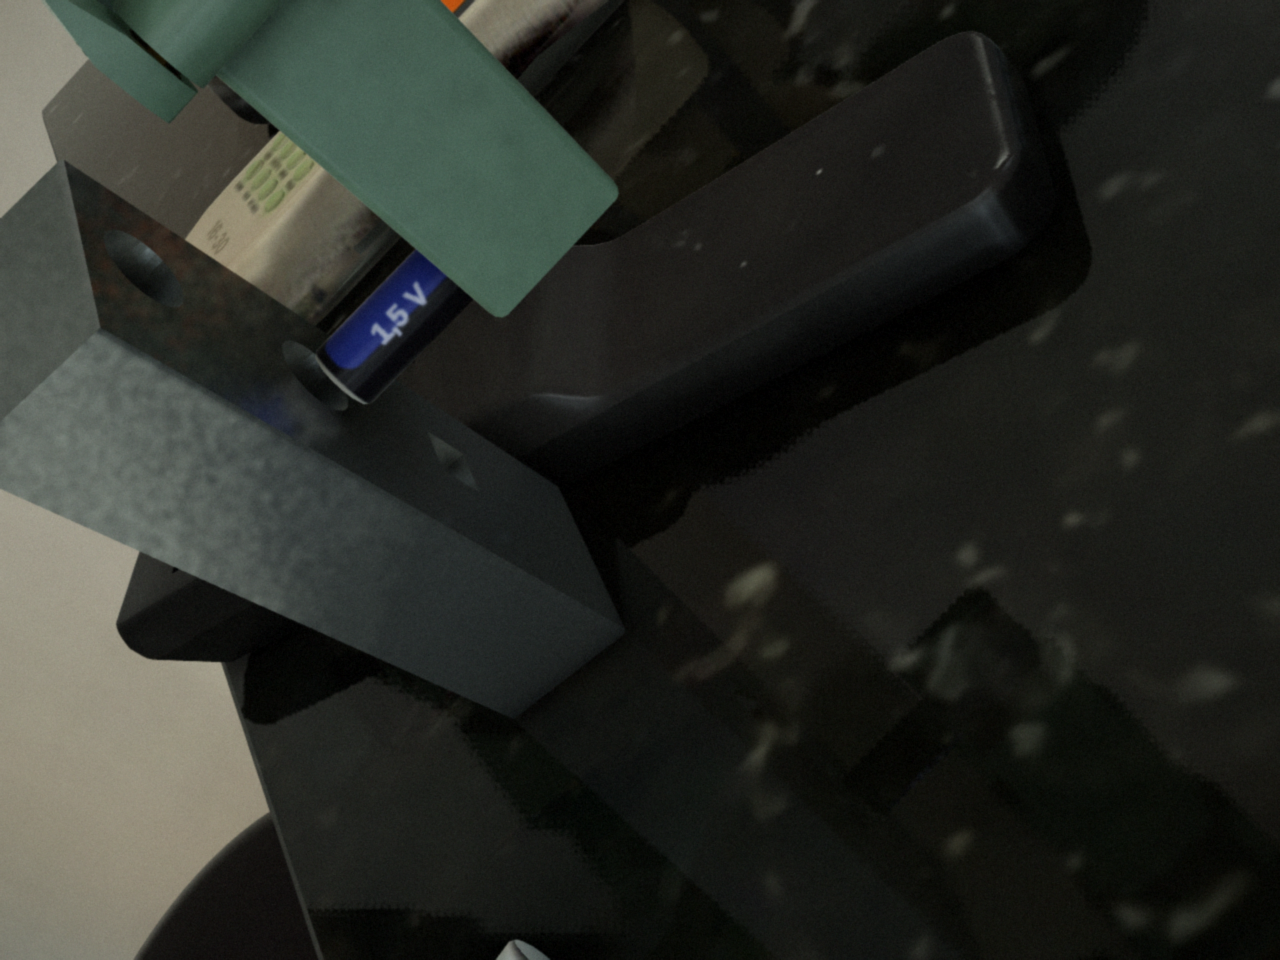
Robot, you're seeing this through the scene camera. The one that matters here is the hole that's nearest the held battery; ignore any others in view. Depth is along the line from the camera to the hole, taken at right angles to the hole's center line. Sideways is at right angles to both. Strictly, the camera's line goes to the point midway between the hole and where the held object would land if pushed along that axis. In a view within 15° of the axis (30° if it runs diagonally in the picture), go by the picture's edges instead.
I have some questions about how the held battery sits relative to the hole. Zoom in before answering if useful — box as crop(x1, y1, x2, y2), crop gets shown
crop(230, 260, 510, 540)
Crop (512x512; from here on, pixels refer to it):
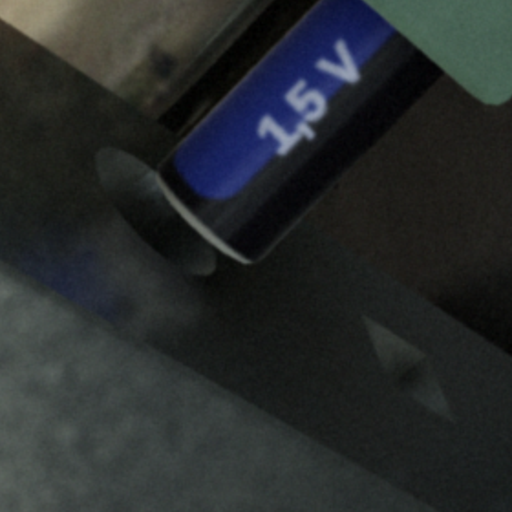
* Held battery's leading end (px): (200, 222)
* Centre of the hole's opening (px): (156, 211)
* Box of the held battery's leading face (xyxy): [148, 173, 250, 270]
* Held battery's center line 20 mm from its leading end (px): (386, 32)
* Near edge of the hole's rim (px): (134, 230)
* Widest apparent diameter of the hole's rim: 166 px
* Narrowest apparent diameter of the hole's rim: 57 px
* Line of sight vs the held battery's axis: 81.0°
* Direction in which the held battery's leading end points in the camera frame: [-0.71, 0.70, 0.06]
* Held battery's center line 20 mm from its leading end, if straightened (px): (394, 52)
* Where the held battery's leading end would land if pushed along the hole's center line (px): (174, 244)
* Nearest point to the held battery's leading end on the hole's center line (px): (181, 189)
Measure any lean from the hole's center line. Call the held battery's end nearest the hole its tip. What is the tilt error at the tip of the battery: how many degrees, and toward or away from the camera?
10.9° toward the camera
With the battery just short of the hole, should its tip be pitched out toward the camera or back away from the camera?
Back away from the camera
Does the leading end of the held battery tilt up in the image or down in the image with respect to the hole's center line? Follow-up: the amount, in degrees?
Down, 4.2°
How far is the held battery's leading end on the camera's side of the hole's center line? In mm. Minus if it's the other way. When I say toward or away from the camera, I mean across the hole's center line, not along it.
2
